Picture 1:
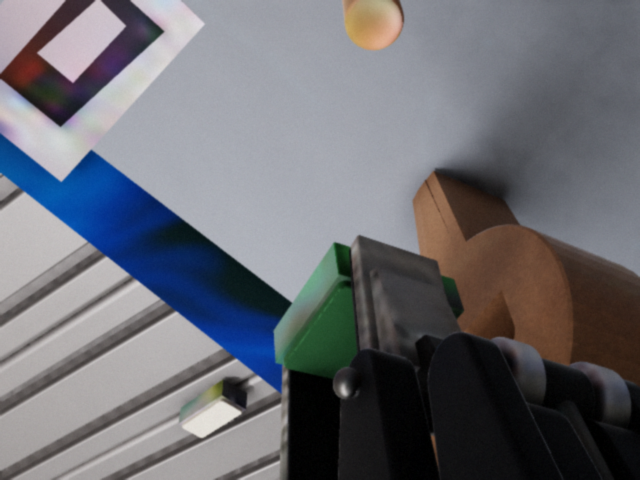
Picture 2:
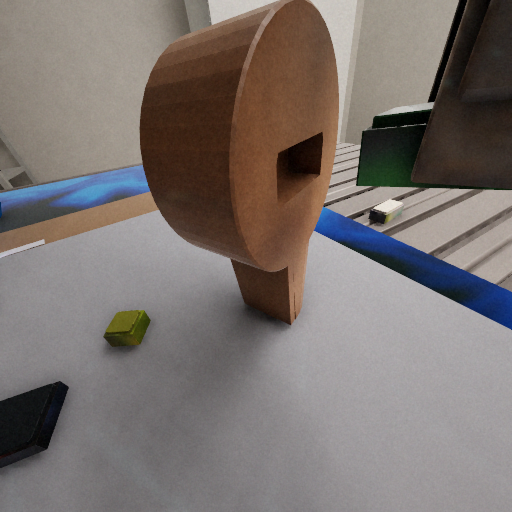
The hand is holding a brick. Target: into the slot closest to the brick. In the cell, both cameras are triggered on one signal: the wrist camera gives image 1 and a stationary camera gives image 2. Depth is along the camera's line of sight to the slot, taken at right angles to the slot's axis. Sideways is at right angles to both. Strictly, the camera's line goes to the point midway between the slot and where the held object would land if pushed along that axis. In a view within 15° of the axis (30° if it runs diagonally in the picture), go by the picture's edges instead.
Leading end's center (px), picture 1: (422, 339)
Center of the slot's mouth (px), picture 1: (469, 354)
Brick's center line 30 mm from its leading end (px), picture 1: (310, 309)
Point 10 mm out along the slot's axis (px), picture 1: (437, 344)
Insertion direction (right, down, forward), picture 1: [0.90, 0.32, 0.30]
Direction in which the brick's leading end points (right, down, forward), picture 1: [0.89, 0.28, 0.37]
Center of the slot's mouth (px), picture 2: (303, 166)
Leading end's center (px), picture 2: (375, 141)
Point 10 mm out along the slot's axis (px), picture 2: (333, 168)
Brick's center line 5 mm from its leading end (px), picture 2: (400, 139)
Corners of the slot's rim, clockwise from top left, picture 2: (275, 153), (323, 130), (320, 174), (277, 209)
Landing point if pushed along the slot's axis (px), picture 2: (292, 141)
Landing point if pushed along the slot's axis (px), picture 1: (495, 362)

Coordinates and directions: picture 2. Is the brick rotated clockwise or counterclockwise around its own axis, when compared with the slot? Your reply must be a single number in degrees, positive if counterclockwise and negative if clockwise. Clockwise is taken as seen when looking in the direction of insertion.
-2

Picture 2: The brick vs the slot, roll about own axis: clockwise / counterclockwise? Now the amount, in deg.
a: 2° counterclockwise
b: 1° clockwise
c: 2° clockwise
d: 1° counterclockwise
c

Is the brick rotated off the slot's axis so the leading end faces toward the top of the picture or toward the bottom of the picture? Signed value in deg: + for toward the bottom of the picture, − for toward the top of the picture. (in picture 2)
4

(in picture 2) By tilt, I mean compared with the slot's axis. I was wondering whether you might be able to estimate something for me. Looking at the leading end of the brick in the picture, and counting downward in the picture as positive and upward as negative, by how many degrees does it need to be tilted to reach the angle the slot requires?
-4°

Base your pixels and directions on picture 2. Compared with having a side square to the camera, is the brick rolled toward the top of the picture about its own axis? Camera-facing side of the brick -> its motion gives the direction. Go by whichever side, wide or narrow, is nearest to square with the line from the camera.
No

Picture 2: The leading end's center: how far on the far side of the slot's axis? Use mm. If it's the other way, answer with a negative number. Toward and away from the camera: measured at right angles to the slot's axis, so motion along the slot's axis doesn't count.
-10.0

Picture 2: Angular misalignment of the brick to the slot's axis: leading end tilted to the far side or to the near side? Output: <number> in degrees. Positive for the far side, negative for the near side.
2

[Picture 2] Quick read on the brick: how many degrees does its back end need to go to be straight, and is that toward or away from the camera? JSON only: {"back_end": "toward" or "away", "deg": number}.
{"back_end": "away", "deg": 2}
